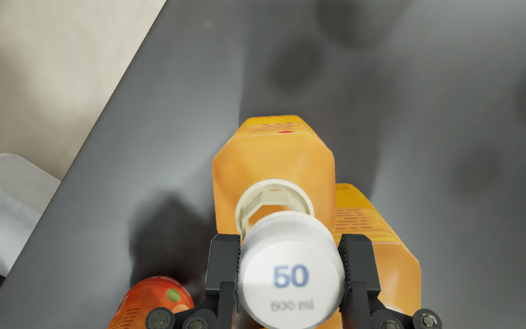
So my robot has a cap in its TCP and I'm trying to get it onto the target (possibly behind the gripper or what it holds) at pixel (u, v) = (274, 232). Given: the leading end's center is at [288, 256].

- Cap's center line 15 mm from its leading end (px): [290, 277]
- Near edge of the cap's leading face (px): [286, 210]
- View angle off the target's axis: 19.6 degrees
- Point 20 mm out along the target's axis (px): [274, 253]
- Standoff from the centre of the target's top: 19.2 mm
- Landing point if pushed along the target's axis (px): [286, 236]
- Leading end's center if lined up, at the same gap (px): [274, 252]
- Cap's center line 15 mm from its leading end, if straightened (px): [290, 276]

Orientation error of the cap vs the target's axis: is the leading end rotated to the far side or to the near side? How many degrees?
Near side, 0.8 degrees

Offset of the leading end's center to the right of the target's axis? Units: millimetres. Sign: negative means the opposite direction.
4.5

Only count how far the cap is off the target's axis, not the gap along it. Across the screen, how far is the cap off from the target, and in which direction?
4.5 mm to the right

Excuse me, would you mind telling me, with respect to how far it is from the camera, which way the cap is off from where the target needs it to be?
Too far from the camera

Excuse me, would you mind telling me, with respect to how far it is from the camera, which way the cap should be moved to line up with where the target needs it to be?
Nearer the camera
